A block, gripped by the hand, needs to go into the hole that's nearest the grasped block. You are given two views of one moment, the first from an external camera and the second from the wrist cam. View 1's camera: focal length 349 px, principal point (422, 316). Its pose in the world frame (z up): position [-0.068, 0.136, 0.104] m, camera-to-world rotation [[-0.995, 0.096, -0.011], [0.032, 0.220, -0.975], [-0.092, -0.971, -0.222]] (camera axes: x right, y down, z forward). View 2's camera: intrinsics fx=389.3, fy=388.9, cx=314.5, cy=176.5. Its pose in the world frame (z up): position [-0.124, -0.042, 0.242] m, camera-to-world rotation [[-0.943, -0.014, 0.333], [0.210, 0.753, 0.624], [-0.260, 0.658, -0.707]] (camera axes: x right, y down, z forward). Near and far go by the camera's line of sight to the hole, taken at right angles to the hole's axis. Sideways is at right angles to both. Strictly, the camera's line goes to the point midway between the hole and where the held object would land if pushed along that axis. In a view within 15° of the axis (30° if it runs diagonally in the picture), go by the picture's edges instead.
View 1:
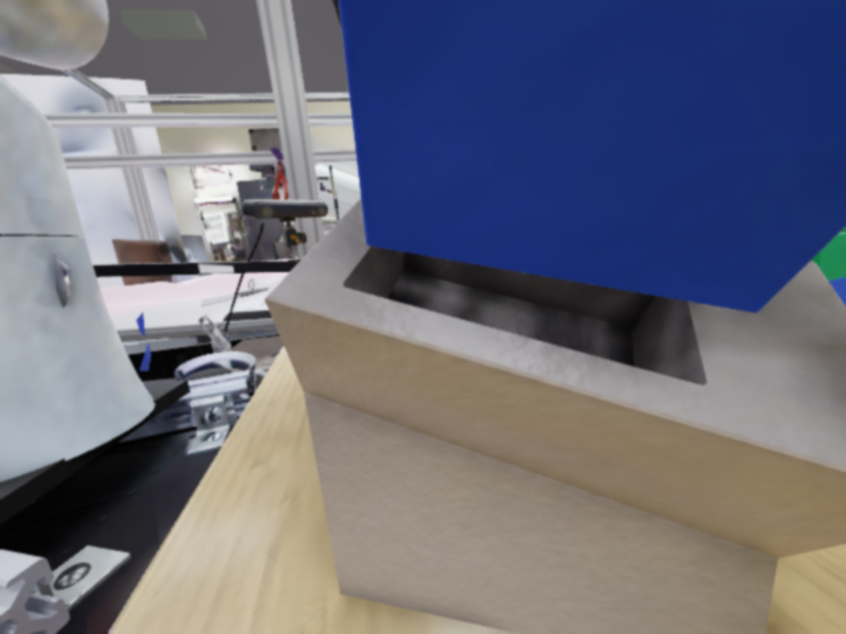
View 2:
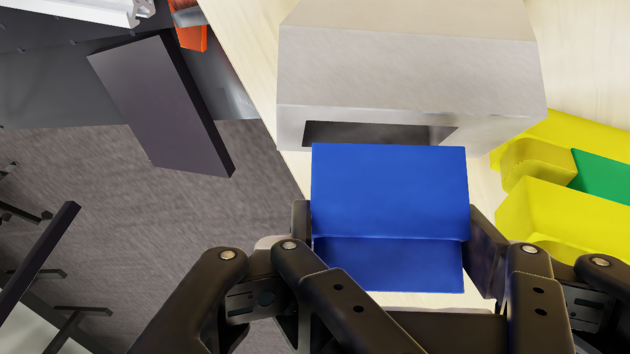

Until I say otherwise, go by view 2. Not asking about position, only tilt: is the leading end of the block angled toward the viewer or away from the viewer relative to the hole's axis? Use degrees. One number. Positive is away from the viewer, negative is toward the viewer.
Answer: 1

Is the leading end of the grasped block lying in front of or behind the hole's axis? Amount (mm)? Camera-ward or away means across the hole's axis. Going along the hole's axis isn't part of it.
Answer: 2.4 mm in front

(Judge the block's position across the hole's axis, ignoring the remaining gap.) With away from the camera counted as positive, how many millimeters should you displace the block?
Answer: 2.4 mm

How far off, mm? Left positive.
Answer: -3.2 mm

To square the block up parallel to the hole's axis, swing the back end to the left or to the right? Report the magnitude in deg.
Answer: 1° right

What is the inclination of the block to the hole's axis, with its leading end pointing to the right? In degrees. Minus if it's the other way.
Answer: 1

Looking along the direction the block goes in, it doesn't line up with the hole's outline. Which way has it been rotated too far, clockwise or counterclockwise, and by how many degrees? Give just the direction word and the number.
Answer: counterclockwise 5

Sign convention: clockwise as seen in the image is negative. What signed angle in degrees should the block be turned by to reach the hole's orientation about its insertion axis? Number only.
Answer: -5
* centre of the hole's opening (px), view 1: (519, 273)
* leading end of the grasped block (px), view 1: (546, 227)
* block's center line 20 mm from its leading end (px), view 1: (582, 113)
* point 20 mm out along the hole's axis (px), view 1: (547, 183)
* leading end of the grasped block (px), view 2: (382, 156)
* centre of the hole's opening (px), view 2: (374, 137)
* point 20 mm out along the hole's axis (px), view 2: (375, 179)
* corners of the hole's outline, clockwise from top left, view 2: (306, 120), (459, 126), (429, 151), (301, 146)
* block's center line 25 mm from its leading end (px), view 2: (383, 211)
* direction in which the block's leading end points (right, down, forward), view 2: [0.02, -0.96, 0.27]
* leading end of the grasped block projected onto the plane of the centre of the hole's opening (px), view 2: (381, 135)
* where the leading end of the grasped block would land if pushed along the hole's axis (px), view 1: (533, 267)

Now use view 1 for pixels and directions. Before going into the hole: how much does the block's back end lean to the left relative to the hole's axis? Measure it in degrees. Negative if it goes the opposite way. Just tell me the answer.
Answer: 1
